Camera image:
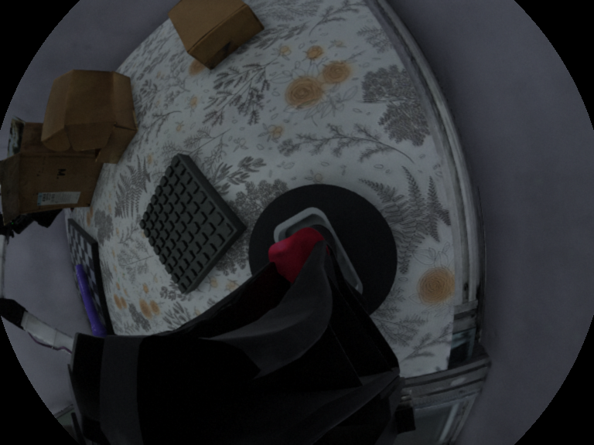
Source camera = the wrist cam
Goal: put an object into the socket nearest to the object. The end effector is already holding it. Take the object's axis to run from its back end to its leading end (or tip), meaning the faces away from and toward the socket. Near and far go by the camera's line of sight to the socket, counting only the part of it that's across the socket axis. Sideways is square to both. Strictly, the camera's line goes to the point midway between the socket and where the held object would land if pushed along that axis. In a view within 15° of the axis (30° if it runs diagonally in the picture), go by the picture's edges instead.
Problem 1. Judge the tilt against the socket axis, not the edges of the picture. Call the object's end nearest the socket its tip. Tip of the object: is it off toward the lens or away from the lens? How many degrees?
Away from the lens, 5°
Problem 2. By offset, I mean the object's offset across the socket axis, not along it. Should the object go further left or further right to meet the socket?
left
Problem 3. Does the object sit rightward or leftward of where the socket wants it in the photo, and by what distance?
Rightward, 10 mm
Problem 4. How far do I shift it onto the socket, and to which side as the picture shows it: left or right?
10 mm to the left
